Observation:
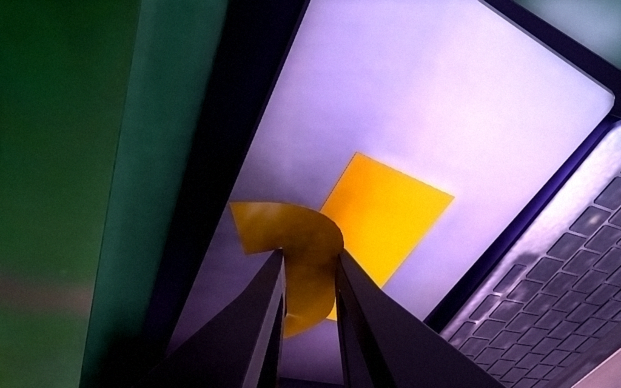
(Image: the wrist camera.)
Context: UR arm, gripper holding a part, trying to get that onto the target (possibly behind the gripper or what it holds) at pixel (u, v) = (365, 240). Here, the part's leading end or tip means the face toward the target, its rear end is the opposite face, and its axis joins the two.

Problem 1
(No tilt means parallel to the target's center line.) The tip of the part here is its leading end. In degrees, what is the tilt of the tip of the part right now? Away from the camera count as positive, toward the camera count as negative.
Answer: -19°
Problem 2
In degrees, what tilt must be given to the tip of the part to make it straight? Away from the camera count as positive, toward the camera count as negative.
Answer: +19°
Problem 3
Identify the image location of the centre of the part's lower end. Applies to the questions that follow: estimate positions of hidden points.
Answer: (299, 282)
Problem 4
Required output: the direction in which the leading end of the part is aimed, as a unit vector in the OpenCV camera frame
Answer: [-0.17, -0.76, 0.63]
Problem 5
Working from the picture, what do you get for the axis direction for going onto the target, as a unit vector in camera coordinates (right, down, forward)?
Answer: [-0.15, -0.52, 0.84]
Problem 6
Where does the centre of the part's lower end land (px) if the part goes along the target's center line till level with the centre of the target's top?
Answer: (294, 251)
